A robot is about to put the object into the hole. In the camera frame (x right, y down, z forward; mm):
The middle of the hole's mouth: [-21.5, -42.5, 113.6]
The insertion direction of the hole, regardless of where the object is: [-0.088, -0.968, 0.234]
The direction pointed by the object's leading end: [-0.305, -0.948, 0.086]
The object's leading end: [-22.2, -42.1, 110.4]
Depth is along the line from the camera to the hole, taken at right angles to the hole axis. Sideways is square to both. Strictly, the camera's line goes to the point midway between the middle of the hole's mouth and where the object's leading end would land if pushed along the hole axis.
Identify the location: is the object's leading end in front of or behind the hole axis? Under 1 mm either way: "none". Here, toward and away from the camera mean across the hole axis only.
in front
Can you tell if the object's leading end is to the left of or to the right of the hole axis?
left
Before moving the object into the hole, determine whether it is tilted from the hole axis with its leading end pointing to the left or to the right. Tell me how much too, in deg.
14 degrees left
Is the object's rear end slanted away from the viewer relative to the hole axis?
yes
